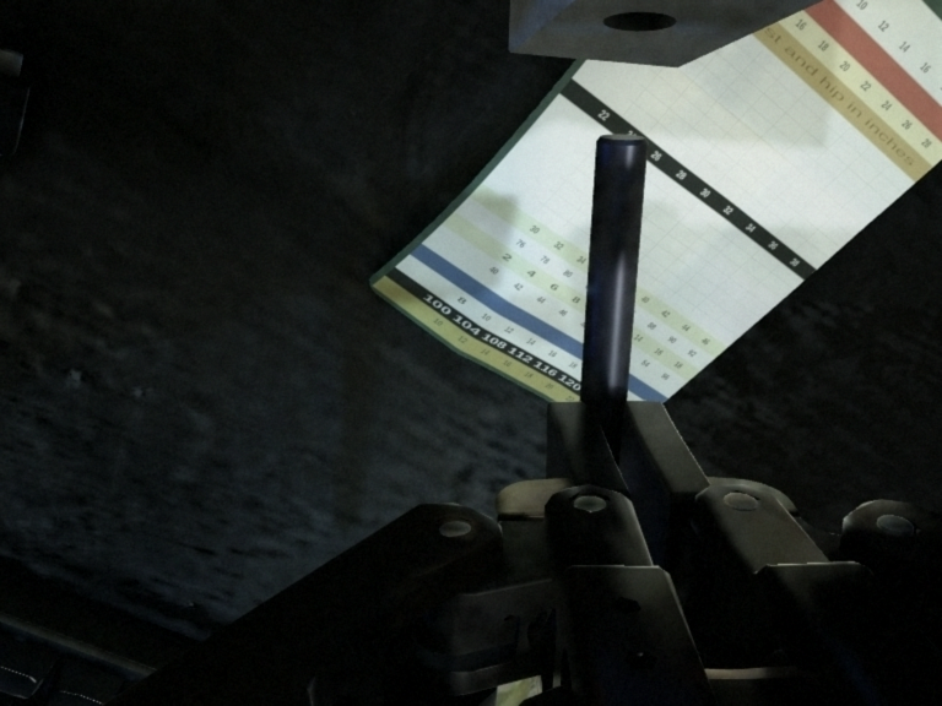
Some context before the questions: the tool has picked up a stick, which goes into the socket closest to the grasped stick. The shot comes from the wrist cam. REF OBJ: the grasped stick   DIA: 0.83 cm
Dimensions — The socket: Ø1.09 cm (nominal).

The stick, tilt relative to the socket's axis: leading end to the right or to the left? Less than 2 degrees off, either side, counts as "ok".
ok
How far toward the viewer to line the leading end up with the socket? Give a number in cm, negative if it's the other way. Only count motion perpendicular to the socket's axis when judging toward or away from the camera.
0.85
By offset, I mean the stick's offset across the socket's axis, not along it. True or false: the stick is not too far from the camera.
False
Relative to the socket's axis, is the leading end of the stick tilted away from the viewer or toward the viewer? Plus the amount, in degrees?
15.2 degrees toward
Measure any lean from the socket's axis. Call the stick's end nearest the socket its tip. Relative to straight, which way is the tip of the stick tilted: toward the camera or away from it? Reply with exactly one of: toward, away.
toward
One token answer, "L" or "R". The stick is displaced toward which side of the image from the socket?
L
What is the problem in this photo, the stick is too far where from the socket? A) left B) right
A
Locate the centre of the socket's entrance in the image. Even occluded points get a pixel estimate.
[639, 22]
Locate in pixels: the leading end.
[622, 136]
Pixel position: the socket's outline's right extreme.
[676, 21]
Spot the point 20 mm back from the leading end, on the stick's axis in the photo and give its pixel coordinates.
[613, 258]
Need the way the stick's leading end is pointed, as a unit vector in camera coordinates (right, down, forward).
[0.02, -0.94, -0.34]
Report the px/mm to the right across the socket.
6.8
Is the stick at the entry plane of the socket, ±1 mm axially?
No
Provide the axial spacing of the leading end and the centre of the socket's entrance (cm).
1.58
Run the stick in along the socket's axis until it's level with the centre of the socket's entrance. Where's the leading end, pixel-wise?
[627, 36]
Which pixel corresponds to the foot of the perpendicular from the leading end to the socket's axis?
[634, 128]
